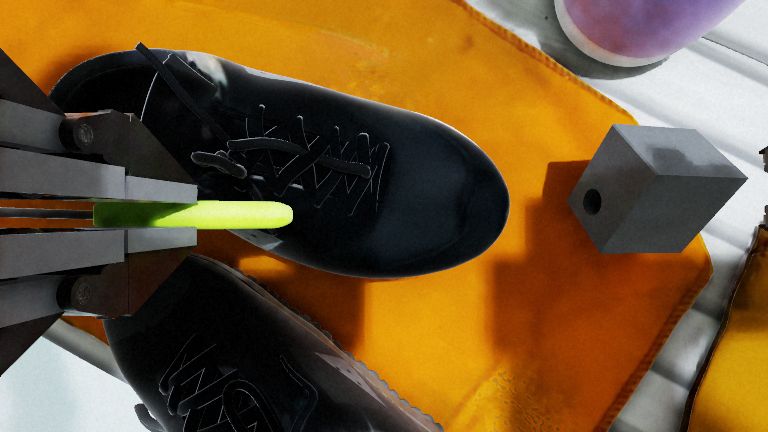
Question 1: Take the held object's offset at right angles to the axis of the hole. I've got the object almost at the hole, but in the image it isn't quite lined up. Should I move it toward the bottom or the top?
top
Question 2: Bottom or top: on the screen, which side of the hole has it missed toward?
bottom
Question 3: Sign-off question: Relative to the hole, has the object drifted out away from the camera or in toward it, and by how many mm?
In toward the camera, 3.3 mm
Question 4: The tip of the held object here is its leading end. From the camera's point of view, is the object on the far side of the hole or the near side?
The near side
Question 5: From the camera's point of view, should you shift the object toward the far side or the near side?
The far side
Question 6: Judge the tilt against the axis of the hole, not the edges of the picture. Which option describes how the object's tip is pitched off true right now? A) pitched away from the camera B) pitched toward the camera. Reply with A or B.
A
